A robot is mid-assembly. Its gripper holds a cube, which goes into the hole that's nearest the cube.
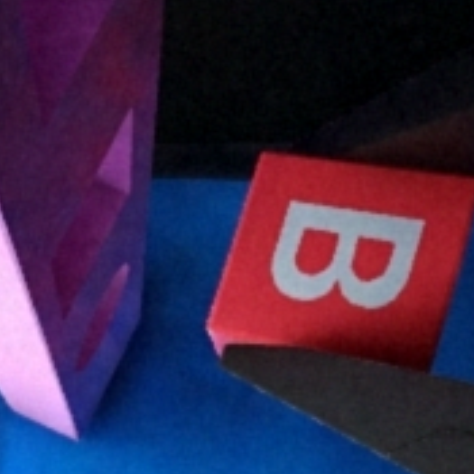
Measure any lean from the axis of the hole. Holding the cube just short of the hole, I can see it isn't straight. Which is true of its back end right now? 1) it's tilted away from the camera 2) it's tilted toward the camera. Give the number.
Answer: 2
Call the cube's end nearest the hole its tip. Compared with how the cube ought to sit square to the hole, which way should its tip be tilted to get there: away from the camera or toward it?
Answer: Toward it
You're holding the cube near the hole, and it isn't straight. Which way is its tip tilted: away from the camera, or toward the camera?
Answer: away
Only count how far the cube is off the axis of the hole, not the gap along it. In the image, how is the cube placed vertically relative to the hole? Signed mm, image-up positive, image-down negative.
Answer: +2 mm
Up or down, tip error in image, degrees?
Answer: Down 10°
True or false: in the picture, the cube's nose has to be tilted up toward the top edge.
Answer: True
